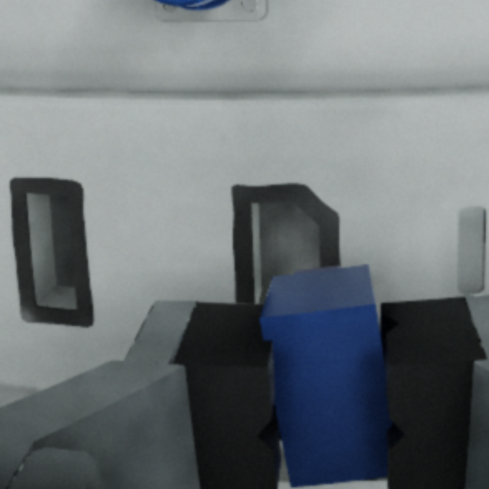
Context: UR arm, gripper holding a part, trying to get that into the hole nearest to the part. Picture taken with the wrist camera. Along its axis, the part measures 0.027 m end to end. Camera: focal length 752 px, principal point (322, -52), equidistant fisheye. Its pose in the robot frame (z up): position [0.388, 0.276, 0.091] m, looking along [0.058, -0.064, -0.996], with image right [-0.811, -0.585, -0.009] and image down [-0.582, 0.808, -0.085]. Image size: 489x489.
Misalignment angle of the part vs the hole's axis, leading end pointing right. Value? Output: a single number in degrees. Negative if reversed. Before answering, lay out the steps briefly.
Leading end at (332, 323)
20 mm back along its center line: (331, 377)
If it were straight, that would be at (333, 390)
The difference has a component of 2.3 px left
At about 8.83 px/mm, that's 2.3 / 8.83 = 0.3 mm
Its back end leans asin(0.3 / 20) = 1° that way, so its leading end points right
Answer: 1
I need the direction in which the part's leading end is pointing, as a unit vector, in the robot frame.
[-0.05, 0.06, -1.00]
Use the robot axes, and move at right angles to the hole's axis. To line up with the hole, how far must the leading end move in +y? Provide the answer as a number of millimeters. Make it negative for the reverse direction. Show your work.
Move right ≈ -7.3 mm, along [-0.85, -0.52, 0.00]
Move away from the camera ≈ -5.7 mm, along [-0.52, 0.85, 0.00]
y: -7.3 × -0.52 + -5.7 × 0.85 = -1.0 mm
Answer: -1.0
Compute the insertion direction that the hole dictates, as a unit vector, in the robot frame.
[0.00, 0.00, -1.00]
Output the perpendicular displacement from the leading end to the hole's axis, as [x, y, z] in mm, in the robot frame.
[9.2, -1.1, 0.0]
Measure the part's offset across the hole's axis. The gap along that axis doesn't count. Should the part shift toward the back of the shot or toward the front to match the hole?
Toward the front
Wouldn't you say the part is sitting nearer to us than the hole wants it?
No
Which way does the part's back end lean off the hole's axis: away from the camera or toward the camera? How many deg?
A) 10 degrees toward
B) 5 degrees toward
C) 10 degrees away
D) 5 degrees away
B
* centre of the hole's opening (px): (286, 261)
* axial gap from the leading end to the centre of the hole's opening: 8.8 mm
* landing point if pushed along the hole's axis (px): (332, 300)
